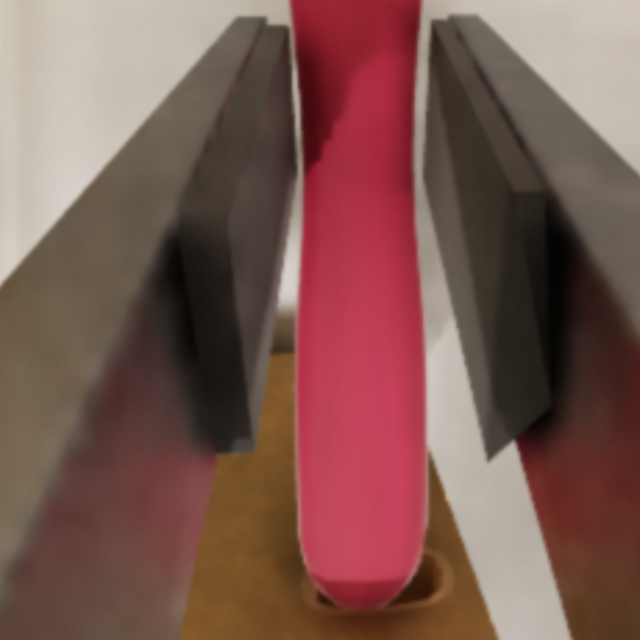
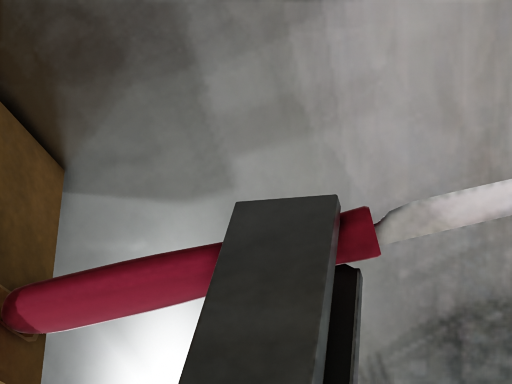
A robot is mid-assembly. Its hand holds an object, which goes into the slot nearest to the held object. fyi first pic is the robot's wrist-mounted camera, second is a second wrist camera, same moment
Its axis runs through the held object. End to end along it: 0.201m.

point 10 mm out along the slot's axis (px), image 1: (377, 526)

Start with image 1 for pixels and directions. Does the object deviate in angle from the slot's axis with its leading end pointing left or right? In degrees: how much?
0.0 degrees

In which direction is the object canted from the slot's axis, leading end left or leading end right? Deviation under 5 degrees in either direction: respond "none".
none

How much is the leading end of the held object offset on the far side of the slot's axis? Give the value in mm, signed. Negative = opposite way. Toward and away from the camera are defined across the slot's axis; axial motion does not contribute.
-4
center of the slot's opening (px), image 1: (377, 578)
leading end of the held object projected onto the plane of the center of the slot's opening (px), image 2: (4, 318)

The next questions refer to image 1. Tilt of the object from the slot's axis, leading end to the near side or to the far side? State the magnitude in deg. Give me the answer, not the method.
2.8 degrees to the far side
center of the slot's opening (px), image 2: (12, 312)

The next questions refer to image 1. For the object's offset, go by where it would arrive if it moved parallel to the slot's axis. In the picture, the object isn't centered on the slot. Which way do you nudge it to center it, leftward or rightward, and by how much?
Rightward, 2 mm

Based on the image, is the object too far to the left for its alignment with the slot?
Yes
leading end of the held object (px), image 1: (364, 596)
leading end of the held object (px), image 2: (7, 318)
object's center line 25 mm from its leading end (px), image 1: (363, 464)
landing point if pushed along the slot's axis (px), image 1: (364, 601)

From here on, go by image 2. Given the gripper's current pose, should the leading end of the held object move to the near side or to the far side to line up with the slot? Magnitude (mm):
4 mm to the far side

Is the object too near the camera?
Yes
